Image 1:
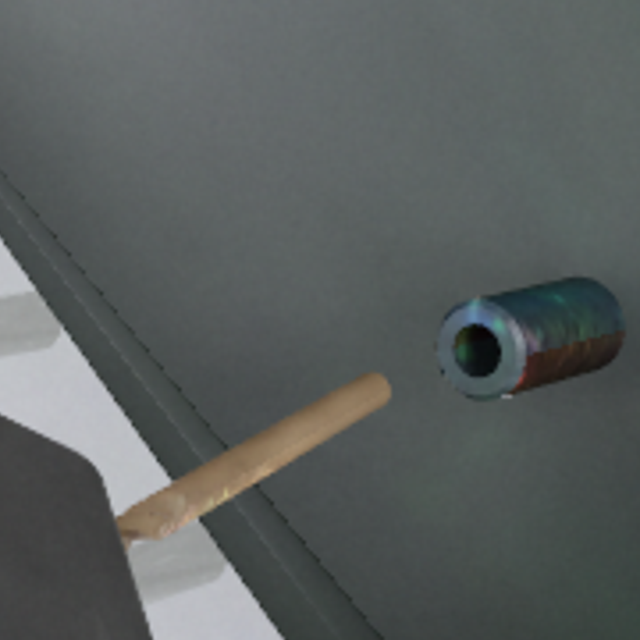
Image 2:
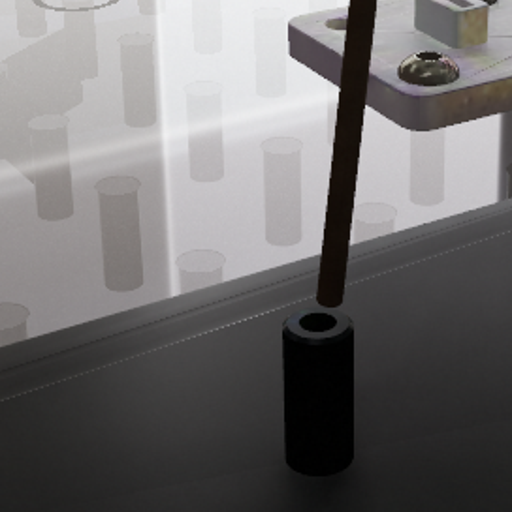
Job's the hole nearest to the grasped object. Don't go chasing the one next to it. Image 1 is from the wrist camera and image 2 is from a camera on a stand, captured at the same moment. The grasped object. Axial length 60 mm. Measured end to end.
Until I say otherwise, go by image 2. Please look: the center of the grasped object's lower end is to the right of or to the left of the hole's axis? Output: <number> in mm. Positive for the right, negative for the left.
1
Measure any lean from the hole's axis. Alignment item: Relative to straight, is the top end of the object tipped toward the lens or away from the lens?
The top end is tipped 6.7° away from the lens.
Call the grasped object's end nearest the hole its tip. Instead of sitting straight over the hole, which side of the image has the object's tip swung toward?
Left
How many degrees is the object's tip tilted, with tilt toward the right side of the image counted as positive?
-6.5°
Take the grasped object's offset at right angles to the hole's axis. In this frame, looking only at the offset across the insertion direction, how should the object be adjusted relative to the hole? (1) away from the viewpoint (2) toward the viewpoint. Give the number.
1
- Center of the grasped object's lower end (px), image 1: (375, 388)
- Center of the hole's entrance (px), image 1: (477, 351)
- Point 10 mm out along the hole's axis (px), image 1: (396, 371)
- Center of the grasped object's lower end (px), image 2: (329, 302)
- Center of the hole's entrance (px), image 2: (318, 322)
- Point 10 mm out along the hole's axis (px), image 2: (316, 224)
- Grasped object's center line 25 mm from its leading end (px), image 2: (361, 23)
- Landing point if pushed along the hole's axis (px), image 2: (329, 351)
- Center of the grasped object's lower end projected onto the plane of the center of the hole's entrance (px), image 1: (414, 378)
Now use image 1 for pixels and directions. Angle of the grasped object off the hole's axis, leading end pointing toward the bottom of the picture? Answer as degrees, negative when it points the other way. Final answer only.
-6.9
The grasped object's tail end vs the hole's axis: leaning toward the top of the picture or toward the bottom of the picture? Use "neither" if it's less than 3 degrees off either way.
Down
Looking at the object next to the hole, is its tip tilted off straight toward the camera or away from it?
Its tip is tilted off away from the camera.
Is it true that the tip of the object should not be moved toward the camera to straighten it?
No
